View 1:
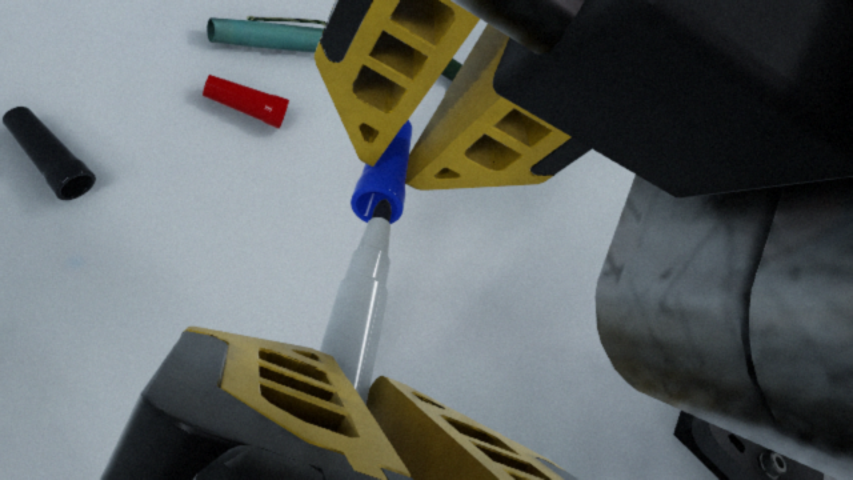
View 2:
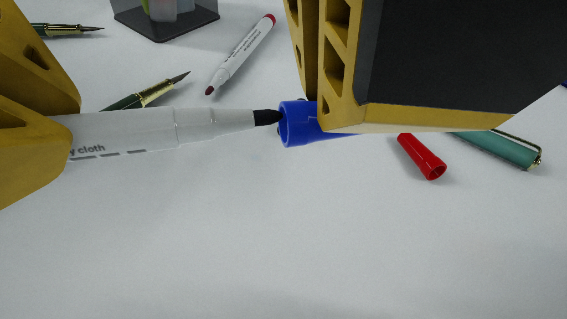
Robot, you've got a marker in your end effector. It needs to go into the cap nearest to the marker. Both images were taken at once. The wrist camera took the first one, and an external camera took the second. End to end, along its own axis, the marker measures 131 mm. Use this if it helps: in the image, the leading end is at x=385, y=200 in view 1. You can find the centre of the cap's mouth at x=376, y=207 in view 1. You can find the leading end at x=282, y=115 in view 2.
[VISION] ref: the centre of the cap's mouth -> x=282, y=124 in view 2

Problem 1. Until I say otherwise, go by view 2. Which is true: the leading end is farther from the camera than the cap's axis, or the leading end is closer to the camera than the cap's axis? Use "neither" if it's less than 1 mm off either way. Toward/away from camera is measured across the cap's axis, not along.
Closer
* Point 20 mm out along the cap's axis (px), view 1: x=362, y=265
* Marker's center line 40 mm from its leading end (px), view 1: x=353, y=331
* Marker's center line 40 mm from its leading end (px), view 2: x=133, y=131
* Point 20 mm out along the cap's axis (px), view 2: x=214, y=131
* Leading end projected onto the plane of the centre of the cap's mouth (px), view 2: x=284, y=115
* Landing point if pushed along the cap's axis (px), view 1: x=385, y=199
